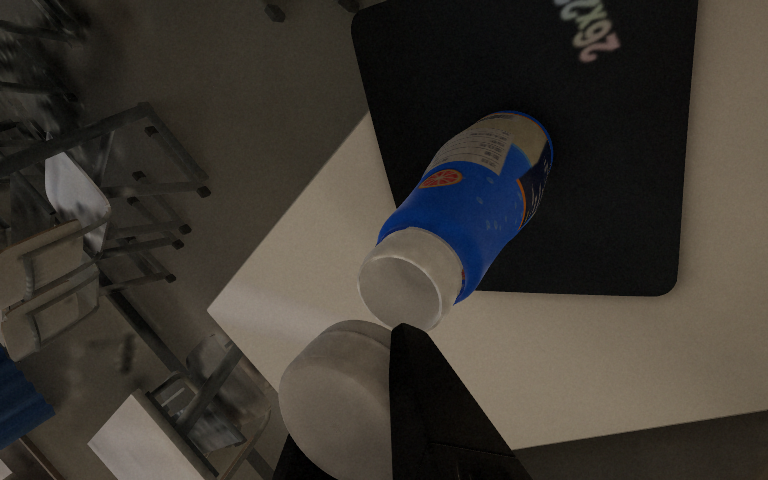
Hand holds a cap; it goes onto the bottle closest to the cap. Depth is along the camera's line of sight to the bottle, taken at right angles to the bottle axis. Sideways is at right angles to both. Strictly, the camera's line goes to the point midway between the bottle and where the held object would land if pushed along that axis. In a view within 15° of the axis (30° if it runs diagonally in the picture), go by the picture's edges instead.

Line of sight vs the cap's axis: 47 deg
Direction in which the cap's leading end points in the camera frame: [0.42, -0.28, 0.86]
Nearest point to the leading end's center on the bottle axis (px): (365, 338)
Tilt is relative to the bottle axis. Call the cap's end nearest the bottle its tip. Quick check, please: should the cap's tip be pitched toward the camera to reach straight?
Yes
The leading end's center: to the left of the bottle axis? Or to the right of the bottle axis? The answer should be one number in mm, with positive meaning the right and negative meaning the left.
8.2
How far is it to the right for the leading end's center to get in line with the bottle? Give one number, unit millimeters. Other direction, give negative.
-8.2
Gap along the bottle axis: 22.9 mm
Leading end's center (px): (371, 378)
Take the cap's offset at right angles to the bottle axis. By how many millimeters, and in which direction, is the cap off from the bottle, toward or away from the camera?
13.4 mm away from the camera
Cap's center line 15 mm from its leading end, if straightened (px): (345, 418)
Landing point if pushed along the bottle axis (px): (401, 331)
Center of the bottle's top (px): (398, 295)
